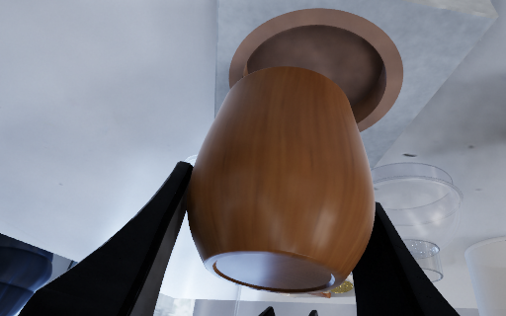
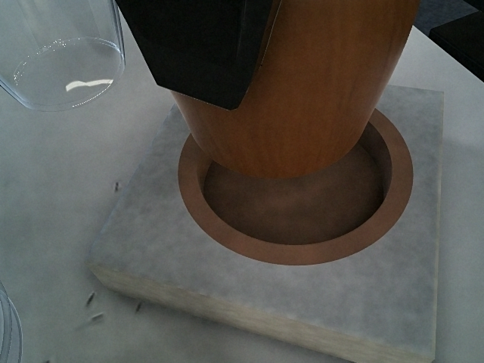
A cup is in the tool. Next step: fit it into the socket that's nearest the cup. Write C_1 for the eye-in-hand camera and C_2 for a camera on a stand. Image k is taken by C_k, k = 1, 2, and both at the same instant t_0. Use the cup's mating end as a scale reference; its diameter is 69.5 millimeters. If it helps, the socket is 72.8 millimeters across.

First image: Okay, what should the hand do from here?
Shift the cup 12 mm to the right and 7 mm toward the viewer. Then push it straight in.

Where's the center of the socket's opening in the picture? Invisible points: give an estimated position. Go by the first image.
[311, 90]

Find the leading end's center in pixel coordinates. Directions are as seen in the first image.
[285, 117]

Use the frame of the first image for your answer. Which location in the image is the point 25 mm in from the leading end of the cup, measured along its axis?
[282, 155]

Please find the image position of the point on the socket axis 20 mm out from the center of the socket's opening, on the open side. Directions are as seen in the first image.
[309, 118]

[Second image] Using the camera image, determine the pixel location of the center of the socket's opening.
[291, 159]

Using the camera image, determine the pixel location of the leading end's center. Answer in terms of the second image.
[275, 108]

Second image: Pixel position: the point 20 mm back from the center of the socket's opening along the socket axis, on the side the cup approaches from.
[292, 121]

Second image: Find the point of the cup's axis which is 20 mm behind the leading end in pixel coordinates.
[275, 65]

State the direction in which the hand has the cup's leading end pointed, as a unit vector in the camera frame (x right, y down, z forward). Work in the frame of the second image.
[0.07, 0.58, 0.81]

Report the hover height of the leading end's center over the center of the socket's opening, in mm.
14

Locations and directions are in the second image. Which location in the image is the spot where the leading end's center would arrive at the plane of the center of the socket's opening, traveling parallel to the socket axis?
[276, 135]

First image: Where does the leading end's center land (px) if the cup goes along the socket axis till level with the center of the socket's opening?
[287, 98]
